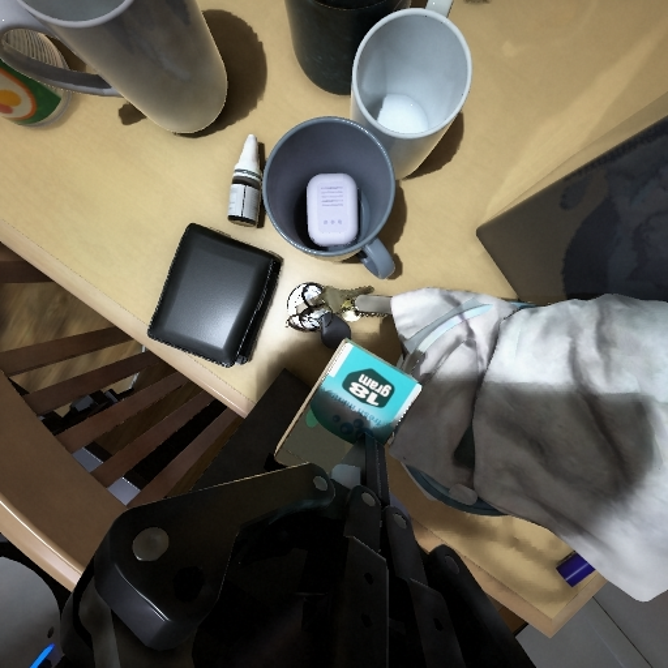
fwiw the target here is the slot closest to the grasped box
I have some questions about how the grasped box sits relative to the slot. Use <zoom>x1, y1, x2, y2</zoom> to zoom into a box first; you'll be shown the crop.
<zoom>220, 320, 450, 550</zoom>
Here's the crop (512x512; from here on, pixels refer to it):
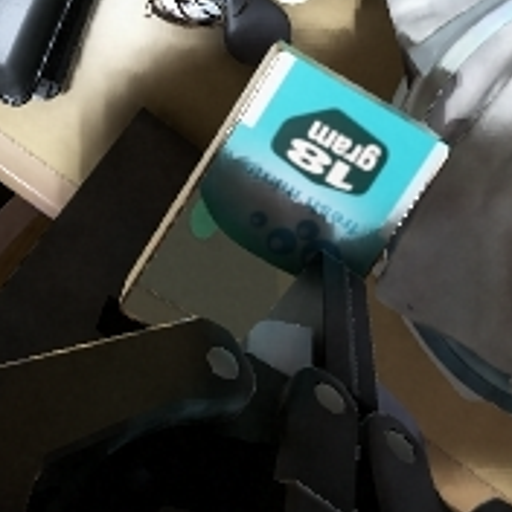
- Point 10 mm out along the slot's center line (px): [202, 333]
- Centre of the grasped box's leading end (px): [201, 339]
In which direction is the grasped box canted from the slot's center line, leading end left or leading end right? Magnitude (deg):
7 degrees right
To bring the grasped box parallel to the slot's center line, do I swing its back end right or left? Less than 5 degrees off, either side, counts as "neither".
Right
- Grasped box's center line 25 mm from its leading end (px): [256, 250]
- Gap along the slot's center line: 10.4 mm
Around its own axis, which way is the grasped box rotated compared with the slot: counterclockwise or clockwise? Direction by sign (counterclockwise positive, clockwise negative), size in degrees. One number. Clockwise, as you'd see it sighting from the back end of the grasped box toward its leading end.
0
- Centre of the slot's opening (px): [177, 364]
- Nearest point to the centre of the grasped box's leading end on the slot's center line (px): [203, 332]
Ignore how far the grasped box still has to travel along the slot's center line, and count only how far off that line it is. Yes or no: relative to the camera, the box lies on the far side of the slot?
No
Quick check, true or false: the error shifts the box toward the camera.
True
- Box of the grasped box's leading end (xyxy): [113, 279, 282, 404]
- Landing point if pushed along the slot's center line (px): [174, 372]
